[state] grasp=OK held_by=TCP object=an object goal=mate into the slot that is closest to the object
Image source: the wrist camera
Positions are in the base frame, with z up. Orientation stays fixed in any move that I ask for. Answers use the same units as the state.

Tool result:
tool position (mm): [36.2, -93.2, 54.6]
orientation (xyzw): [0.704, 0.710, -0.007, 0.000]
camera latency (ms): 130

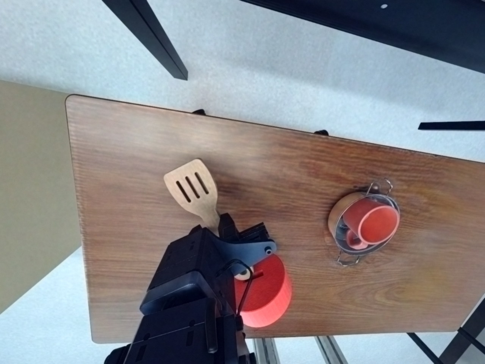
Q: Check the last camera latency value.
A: 130 ms
